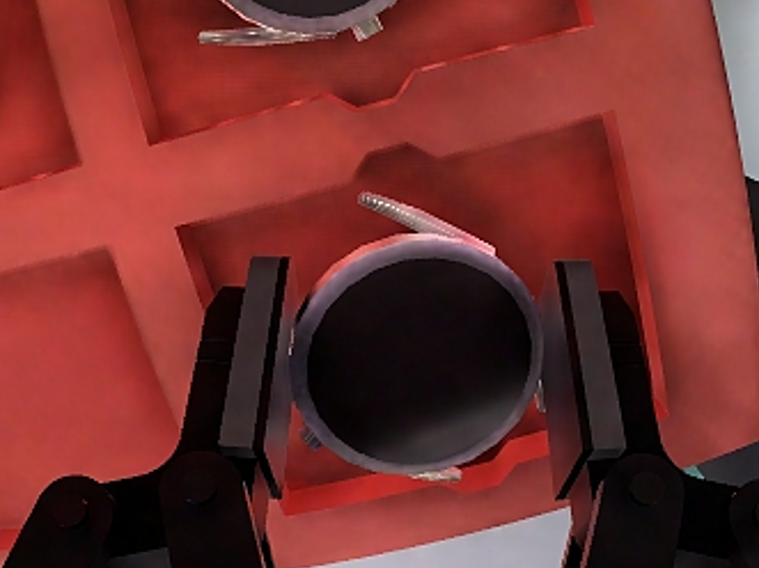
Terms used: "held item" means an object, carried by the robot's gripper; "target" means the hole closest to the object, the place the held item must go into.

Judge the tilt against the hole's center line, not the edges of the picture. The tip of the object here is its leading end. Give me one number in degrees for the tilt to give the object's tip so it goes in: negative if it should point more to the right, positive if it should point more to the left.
-8°

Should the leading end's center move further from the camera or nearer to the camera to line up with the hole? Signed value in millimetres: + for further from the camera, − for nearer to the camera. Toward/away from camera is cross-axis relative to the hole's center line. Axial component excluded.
5

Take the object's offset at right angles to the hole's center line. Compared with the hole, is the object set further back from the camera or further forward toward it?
Further forward
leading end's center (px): (411, 344)
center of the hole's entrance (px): (438, 335)
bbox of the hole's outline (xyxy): [166, 87, 672, 530]
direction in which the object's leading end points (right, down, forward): [-0.18, -0.12, 0.98]
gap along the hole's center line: 14 mm
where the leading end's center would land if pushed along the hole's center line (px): (408, 317)
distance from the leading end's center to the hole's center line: 8 mm
